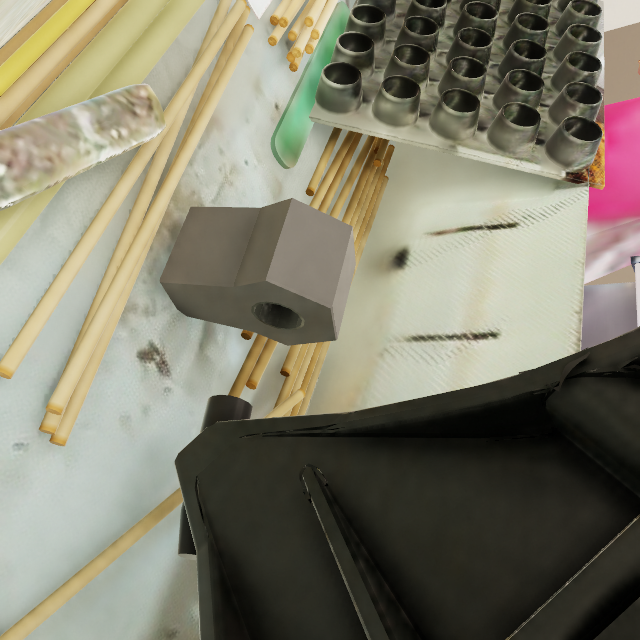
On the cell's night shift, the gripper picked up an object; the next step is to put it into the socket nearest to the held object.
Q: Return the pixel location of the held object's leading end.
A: (230, 404)
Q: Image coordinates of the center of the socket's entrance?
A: (277, 316)
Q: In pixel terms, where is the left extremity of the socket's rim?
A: (253, 308)
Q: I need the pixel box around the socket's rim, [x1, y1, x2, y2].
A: [254, 303, 301, 328]
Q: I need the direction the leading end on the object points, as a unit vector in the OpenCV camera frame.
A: [0.12, -0.84, 0.52]
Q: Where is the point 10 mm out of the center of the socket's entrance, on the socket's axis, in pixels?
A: (266, 352)
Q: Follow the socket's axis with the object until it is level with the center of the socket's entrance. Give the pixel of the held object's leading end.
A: (259, 312)
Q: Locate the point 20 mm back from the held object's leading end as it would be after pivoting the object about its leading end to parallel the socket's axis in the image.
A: (202, 491)
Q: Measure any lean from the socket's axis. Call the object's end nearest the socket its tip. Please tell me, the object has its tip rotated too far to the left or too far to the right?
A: Too far to the left.
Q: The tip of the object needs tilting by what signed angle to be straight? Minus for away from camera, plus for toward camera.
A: +5°
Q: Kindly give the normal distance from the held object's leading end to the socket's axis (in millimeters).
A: 4.6
